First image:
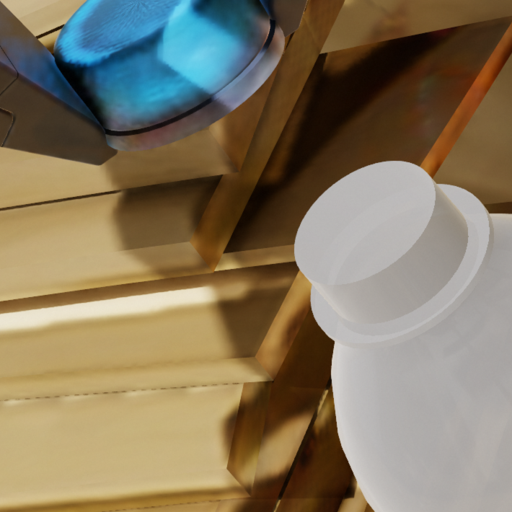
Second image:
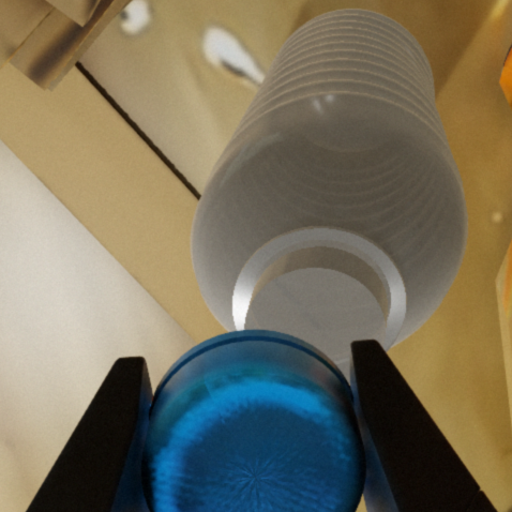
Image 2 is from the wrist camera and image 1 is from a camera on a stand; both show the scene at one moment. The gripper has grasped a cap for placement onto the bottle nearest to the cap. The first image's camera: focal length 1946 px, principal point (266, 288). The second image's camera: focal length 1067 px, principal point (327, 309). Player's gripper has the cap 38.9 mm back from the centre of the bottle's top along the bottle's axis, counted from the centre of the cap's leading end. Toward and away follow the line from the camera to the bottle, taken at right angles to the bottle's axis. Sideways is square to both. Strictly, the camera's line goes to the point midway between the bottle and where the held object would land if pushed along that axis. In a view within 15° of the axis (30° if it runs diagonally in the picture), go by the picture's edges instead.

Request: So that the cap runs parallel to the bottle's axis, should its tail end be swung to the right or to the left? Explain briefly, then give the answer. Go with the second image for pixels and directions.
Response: Leading end at (254, 430)
10 mm back along its center line: (255, 458)
If it were straight, that would be at (249, 467)
The difference has a component of 5.2 px to the right
At about 7.04 px/mm, that's 5.2 / 7.04 = 0.7 mm
Its tail end leans asin(0.7 / 10) = 4° that way, so its leading end points to the left
Answer: Left

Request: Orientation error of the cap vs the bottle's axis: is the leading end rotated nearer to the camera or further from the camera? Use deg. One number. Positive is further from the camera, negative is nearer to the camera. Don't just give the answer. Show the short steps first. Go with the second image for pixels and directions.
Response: If it were straight, the cap would be seen about 33° from end-on
It's seen about 24° from end-on
Its tail end leans 33 - 24 = 9° nearer to the camera, so its leading end points further from the camera
Answer: 9

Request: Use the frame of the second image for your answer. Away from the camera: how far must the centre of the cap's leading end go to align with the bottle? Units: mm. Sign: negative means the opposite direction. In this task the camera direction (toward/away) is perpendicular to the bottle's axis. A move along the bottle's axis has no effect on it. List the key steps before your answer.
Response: The second image: leading end at (254, 430), bottle at (315, 331)
The first image: leading end at (192, 84), bottle at (363, 221)
Let g be the gap along the axis, d the offset away from the second image's camera, and s the offset to the right in the second image
s ≈ -8.7 mm
In the second image it looks 15.1 mm out along the axis: 0.46 g + 0.89 d + 0.04 s = 15.1
In the first image it looks 32.4 mm out along the axis: 0.78 g - 0.62 d - 0.06 s = 32.4
Solving: g = 38.7 mm, d = -2.7 mm
Answer: 2.7

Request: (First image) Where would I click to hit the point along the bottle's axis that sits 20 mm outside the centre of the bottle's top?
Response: (304, 142)

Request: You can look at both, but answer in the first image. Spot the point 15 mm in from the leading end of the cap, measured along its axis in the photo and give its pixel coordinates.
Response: (143, 6)

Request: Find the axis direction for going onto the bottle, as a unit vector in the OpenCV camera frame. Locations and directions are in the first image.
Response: [0.50, 0.60, 0.62]

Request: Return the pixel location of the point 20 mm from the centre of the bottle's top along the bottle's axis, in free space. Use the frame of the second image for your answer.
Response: (312, 386)

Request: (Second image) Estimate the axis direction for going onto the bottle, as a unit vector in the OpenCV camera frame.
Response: [0.01, -0.44, 0.90]

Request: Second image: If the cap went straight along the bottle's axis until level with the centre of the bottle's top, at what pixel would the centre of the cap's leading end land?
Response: (269, 315)

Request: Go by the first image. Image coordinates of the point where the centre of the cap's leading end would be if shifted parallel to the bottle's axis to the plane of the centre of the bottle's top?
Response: (315, 241)

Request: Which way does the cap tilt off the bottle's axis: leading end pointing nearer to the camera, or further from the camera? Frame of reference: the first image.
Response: Nearer
